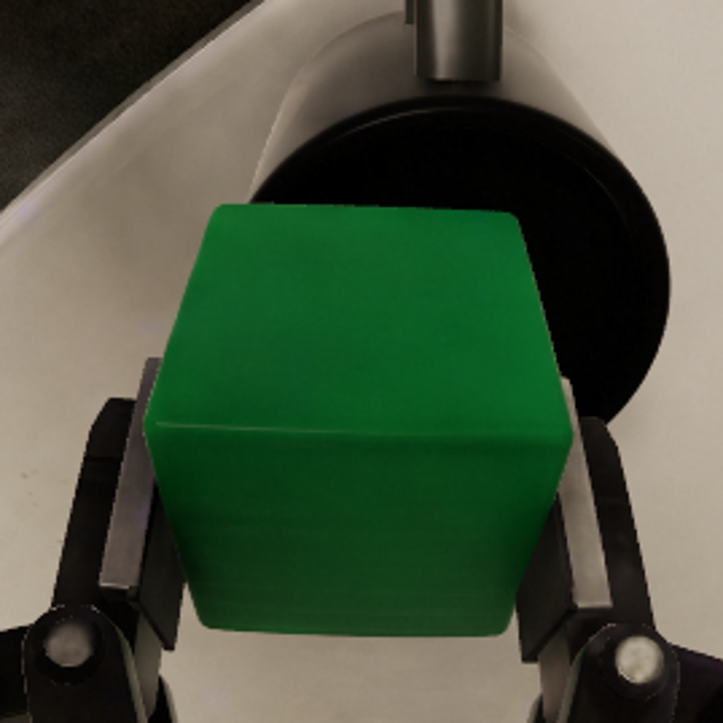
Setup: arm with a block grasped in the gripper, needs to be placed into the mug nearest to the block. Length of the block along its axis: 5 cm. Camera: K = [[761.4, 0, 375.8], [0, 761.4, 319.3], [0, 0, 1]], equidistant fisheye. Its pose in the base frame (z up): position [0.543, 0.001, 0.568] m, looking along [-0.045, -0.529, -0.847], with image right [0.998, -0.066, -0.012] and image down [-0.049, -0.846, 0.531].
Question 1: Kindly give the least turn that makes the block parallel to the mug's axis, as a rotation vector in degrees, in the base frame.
[-7, 0, 0]

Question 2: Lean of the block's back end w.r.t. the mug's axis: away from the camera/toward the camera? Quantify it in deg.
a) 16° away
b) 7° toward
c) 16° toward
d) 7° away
d

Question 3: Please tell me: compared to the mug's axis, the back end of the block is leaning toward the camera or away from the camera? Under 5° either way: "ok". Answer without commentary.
away

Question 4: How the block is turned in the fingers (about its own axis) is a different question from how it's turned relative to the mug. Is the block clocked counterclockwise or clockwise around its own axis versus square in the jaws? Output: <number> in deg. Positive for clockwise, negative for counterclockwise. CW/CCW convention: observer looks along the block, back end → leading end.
-1

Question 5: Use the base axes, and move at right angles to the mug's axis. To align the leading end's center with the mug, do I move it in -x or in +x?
+x

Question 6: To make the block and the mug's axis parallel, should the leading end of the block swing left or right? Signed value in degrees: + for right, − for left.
0

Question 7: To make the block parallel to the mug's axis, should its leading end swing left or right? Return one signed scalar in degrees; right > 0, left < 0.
0

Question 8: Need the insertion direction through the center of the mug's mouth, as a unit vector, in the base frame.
[0.00, 0.00, -1.00]

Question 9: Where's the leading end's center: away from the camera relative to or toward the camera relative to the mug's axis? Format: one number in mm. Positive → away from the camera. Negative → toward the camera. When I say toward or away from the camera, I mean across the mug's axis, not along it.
-4.7

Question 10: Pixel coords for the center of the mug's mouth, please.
(450, 329)

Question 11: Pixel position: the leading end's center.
(362, 321)

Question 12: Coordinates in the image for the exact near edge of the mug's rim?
(448, 127)

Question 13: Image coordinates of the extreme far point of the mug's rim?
(450, 480)

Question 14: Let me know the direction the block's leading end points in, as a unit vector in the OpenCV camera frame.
[0.00, -0.63, 0.78]

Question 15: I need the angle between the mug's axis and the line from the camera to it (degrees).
33°

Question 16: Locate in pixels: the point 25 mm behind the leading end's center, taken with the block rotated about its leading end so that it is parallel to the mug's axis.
(357, 409)

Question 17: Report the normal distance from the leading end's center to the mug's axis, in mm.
16.8 mm
